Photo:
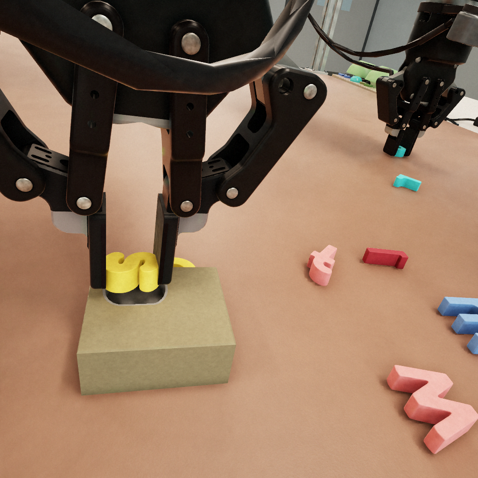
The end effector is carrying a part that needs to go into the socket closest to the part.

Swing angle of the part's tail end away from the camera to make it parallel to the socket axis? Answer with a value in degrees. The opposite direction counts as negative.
-8
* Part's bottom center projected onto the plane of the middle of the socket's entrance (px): x=131, y=286

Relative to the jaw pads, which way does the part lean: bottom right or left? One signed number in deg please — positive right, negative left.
2
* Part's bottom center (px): x=131, y=281
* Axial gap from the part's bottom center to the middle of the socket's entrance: 2.6 mm
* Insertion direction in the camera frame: [-0.15, 0.84, 0.52]
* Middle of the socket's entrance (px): x=135, y=288

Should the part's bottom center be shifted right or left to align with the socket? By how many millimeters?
1.8 mm right

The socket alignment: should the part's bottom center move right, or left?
Right

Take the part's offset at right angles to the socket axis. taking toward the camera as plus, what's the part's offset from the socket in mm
-2.0 mm

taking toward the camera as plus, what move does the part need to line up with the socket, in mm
+2.0 mm
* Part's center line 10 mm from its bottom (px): x=131, y=262
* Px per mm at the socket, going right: 2.2
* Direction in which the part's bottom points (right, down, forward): [-0.11, 0.91, 0.40]
